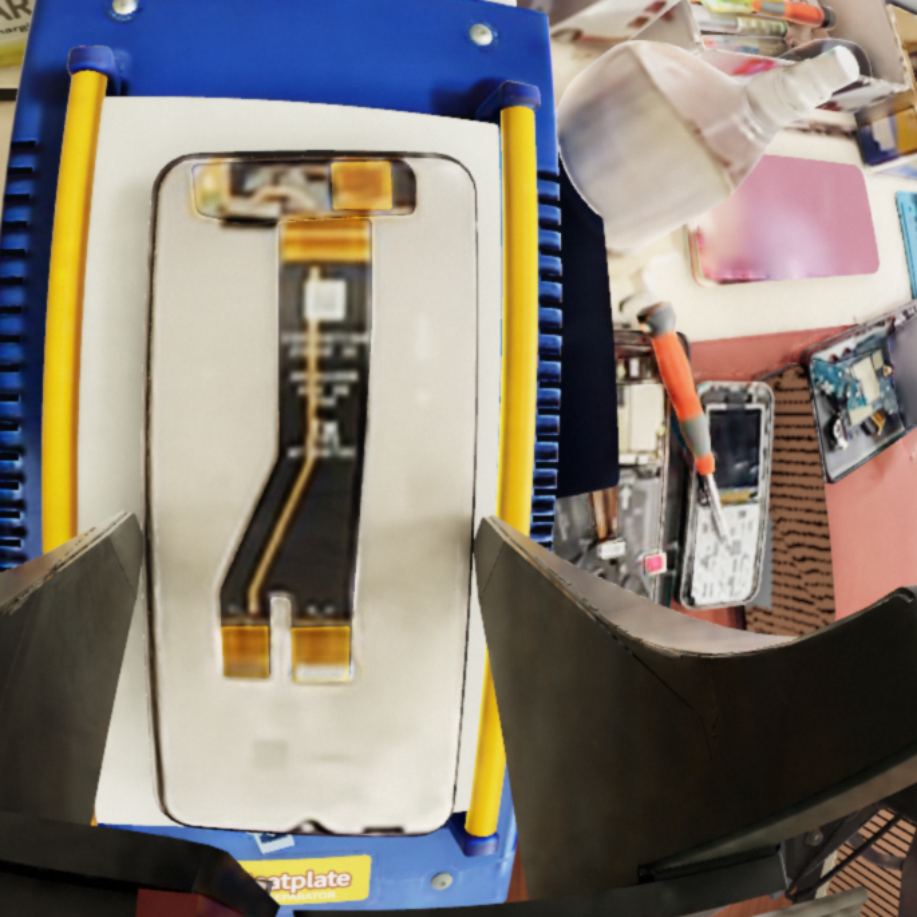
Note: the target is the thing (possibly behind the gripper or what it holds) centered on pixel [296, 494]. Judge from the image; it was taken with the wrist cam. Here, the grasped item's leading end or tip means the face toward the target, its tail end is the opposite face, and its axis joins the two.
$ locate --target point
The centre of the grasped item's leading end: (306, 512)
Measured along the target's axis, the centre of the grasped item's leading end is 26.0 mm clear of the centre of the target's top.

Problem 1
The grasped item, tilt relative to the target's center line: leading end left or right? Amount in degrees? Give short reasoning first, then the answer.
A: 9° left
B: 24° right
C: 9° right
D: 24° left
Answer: Leading end at (306, 512)
10 mm back along its center line: (305, 518)
If it were straight, that would be at (312, 519)
The difference has a component of 7.6 px left
At about 4.85 px/mm, that's 7.6 / 4.85 = 1.6 mm
Its tail end leans asin(1.6 / 10) = 9° that way, so its leading end points right
So: C

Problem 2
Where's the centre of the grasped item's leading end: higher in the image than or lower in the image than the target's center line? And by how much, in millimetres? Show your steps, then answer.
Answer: Leading end at (306, 512), target at (296, 494)
Gap along the axis ≈ 26.0 mm
Pushed straight on, it lands at (293, 496)
Its miss has a component of 1.6 px down in the image
Scale that way ≈ 3.89 px/mm
Offset = 1.6 / 3.89 = 0.4 mm
So: 0.4 mm lower

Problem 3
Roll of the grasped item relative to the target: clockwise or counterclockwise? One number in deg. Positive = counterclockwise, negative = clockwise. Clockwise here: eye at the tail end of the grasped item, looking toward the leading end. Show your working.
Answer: Across its leading end, its midline runs from (141, 507) to (473, 514)
Matched to the target, that would run from (141, 505) to (473, 516)
So it's rolled about 1° counterclockwise
So: 1

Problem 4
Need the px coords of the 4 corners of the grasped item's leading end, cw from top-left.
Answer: (155, 152), (474, 156), (451, 832), (155, 824)

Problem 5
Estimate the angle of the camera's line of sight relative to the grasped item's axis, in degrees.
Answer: 8

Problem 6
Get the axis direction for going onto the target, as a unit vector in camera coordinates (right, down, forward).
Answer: [-0.16, -0.05, 0.99]

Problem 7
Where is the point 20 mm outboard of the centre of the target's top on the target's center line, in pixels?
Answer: (306, 506)
